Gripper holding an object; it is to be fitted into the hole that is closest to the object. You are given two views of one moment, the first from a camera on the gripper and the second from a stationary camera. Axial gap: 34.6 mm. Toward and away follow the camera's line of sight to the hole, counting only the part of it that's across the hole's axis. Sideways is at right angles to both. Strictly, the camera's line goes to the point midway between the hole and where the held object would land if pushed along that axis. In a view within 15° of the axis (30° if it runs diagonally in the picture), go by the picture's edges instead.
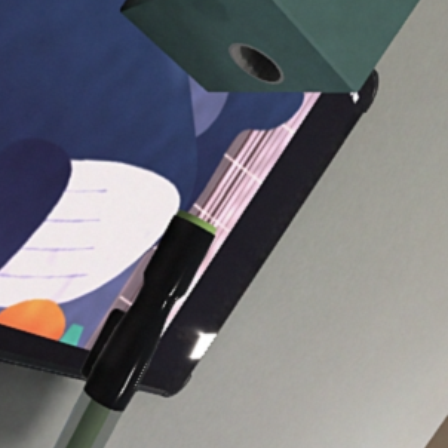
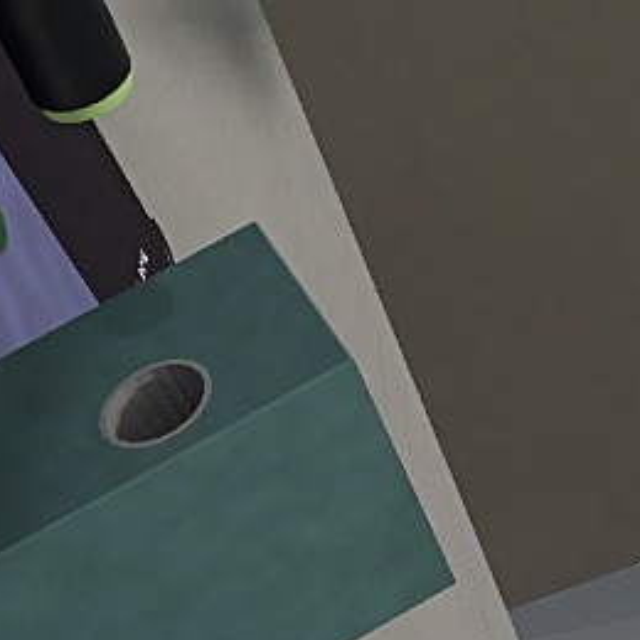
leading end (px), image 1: (197, 219)
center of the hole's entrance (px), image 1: (255, 64)
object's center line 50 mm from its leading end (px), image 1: (82, 440)
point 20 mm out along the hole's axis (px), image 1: (202, 143)
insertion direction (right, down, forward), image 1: [0.55, -0.83, -0.03]
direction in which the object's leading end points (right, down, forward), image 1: [0.46, -0.89, -0.03]
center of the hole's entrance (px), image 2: (155, 402)
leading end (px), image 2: (87, 91)
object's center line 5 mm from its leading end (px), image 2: (62, 40)
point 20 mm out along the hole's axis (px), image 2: (62, 259)
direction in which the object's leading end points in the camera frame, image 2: [0.19, 0.54, 0.82]
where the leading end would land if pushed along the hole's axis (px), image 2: (244, 373)
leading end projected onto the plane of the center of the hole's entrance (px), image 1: (296, 72)
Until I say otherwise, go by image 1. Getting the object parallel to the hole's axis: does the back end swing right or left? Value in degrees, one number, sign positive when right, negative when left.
-6
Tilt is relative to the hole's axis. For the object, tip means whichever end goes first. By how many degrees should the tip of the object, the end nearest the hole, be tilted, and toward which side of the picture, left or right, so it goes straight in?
6° to the right
